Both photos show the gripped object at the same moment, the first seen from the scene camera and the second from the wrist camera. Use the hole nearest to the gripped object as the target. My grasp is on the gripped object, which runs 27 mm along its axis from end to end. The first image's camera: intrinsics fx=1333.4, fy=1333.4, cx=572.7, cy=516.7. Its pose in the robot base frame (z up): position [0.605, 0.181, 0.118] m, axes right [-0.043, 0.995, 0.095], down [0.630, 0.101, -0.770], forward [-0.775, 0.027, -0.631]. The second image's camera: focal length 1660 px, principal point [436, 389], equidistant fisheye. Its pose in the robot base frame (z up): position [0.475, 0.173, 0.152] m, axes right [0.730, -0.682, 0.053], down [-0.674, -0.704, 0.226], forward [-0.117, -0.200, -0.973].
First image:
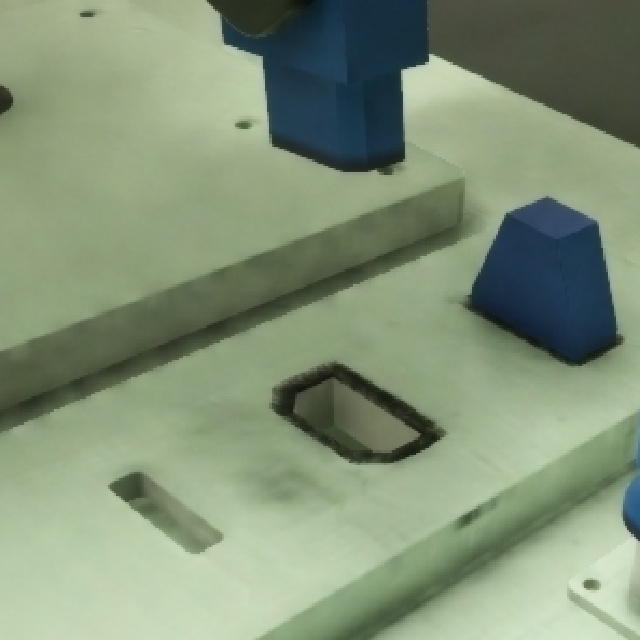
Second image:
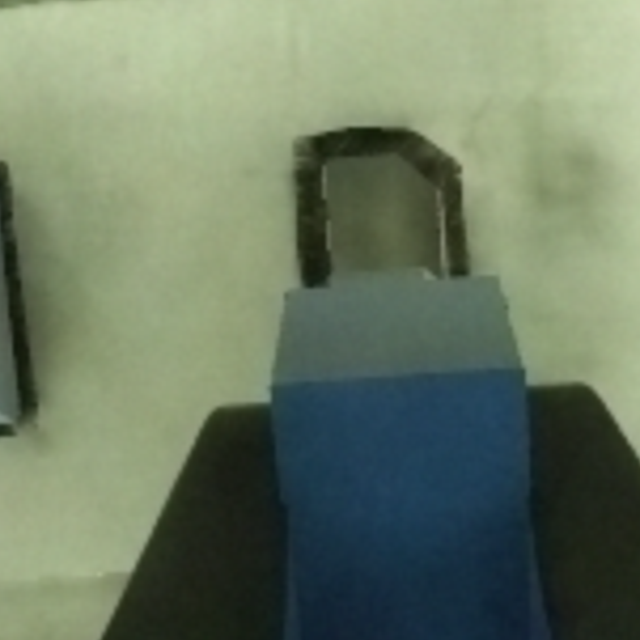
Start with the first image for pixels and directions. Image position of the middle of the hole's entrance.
[350, 416]
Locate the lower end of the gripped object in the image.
[332, 150]
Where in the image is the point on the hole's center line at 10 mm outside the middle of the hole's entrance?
[349, 351]
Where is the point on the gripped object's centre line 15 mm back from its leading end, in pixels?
[321, 14]
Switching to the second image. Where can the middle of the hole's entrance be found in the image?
[388, 264]
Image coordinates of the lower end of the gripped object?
[401, 396]
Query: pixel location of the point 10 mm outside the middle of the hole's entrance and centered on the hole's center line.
[391, 283]
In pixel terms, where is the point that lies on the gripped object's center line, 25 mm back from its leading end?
[411, 568]
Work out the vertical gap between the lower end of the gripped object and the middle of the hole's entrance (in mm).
36 mm
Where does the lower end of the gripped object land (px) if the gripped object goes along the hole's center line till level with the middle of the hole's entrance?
[388, 298]
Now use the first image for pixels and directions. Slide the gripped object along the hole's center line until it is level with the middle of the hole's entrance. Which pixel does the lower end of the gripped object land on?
[337, 405]
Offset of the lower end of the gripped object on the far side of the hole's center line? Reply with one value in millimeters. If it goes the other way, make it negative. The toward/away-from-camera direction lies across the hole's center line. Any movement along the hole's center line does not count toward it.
2
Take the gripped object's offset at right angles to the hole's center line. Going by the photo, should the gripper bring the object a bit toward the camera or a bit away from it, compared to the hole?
A bit toward the camera, 2 mm.
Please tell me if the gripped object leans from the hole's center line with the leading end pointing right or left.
Right
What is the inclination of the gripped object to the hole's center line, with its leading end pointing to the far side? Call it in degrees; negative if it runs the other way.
-6
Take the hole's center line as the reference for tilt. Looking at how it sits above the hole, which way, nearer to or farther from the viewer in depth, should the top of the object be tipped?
Toward the viewer
